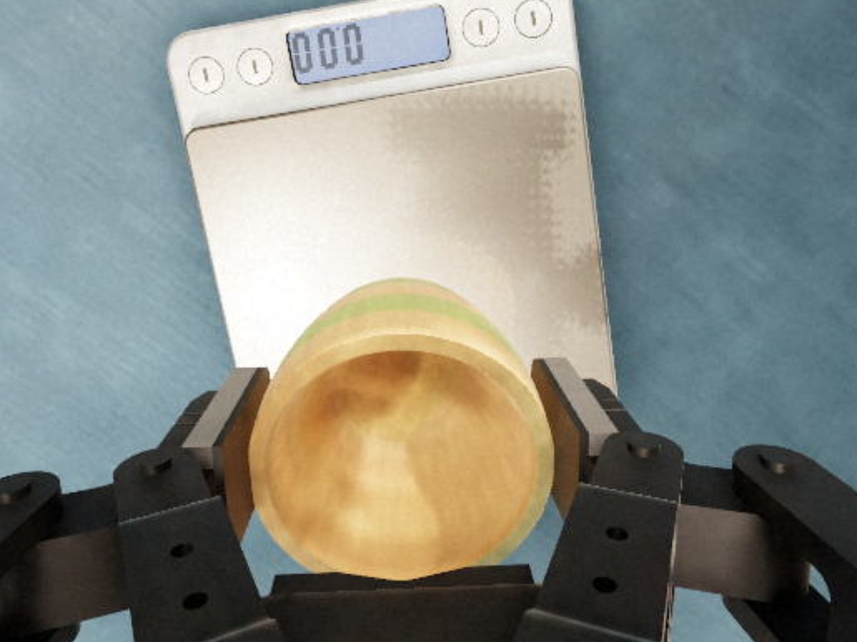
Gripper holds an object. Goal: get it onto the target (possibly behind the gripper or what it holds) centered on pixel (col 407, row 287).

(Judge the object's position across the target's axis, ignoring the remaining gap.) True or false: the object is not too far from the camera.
False

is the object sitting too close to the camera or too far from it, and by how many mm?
too far from the camera, 18.0 mm

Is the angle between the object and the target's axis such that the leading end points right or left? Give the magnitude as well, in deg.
Left, 7 degrees

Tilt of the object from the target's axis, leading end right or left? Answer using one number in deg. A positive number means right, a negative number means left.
-7

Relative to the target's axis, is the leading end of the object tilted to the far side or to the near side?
Near side

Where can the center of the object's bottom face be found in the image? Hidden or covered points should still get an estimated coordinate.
(401, 363)

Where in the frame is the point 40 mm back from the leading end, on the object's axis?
(403, 456)

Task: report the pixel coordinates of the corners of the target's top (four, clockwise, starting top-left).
(178, 129), (580, 61), (622, 436), (259, 480)

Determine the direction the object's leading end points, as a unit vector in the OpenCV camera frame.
[-0.04, -0.30, 0.95]

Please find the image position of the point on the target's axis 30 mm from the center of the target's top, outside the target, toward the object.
(396, 324)

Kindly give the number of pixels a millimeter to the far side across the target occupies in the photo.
3.8

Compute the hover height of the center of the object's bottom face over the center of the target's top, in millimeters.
6.2 mm

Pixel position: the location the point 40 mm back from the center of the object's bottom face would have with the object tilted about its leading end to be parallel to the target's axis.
(384, 440)

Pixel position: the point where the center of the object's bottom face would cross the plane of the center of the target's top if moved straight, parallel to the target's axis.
(403, 354)
